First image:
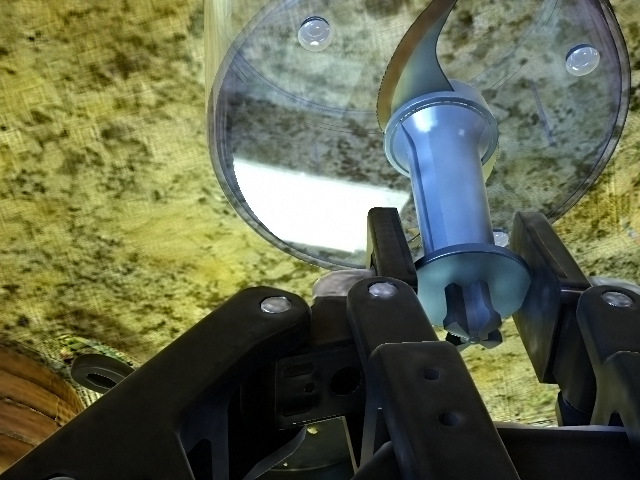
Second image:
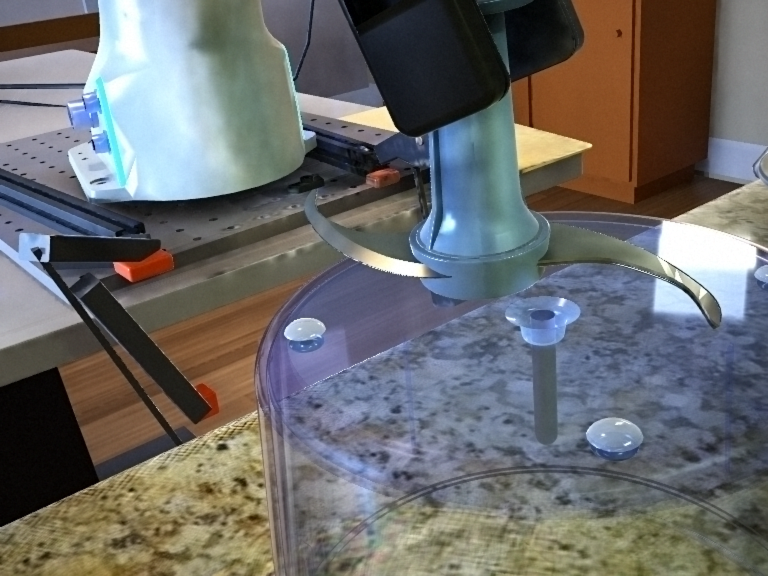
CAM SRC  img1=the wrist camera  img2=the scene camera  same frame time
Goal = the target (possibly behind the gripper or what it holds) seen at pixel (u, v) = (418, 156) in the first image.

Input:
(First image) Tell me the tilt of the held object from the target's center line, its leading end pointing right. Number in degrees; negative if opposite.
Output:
3
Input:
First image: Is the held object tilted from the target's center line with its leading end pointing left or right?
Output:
Right
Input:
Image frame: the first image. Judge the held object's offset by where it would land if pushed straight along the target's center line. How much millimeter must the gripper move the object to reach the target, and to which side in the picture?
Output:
7.0 mm to the left
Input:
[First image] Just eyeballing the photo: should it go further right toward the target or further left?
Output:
It should go further left.
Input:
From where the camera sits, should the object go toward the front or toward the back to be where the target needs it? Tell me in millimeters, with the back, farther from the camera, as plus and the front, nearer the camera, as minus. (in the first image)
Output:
+14.1 mm
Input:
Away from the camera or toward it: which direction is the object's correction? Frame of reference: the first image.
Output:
Away from the camera.
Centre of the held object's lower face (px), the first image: (436, 118)
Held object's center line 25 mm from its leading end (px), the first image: (448, 185)
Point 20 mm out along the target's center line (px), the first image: (429, 207)
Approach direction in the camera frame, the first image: [-0.05, -0.74, 0.67]
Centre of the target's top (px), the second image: (545, 301)
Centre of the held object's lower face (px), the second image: (481, 271)
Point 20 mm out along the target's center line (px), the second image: (543, 206)
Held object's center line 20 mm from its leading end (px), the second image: (475, 182)
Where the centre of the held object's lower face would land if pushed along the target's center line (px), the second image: (482, 284)
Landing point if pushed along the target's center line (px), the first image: (435, 111)
